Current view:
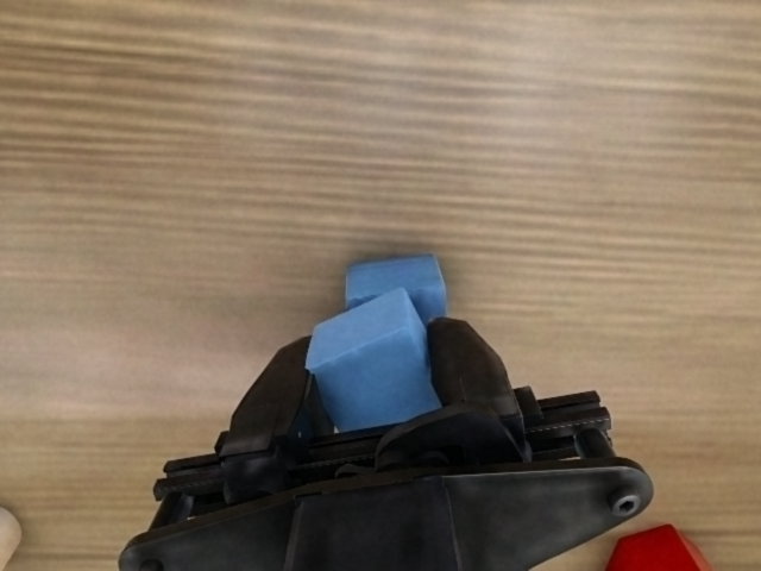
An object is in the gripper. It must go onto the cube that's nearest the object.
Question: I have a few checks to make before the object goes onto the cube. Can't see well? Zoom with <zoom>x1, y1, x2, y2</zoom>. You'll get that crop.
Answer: <zoom>240, 200, 520, 480</zoom>
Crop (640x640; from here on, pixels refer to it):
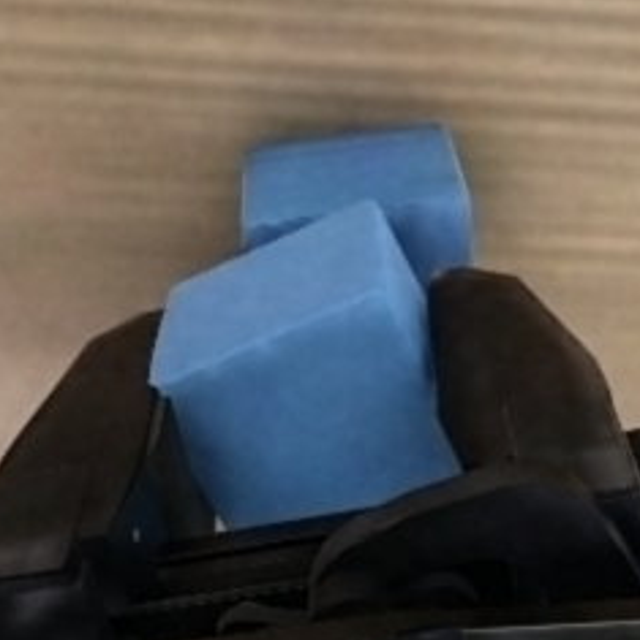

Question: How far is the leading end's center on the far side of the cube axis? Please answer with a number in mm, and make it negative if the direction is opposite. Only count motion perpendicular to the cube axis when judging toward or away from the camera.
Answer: 1

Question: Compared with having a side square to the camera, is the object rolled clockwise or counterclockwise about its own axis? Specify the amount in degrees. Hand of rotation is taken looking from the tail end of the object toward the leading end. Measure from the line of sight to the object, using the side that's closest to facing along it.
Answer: 28.5° counterclockwise

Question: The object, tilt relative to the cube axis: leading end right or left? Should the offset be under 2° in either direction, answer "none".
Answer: right

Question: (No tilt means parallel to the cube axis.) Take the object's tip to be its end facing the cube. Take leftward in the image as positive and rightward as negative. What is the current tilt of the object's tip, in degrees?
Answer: -3.5°

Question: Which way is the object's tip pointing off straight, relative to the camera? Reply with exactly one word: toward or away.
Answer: away

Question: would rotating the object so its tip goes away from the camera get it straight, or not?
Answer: no

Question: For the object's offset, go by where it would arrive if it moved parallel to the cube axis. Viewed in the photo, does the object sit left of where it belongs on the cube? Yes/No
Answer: Yes

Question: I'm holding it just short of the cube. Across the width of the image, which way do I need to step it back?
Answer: To the right.

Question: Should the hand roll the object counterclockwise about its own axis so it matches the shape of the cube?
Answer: no

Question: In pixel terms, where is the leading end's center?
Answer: (318, 332)

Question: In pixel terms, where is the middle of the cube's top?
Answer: (365, 309)

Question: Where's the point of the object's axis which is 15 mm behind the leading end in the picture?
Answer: (316, 389)

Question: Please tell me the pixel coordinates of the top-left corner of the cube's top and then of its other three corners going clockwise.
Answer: (239, 223), (470, 196), (483, 390), (266, 415)

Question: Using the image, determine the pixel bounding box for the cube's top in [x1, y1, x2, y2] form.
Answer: [239, 196, 483, 415]

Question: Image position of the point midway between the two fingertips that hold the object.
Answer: (319, 364)

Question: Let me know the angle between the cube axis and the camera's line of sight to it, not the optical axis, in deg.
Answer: 28.9

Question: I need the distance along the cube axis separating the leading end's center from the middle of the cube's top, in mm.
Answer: 3

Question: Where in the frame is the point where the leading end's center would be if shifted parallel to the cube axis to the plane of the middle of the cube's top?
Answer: (317, 320)
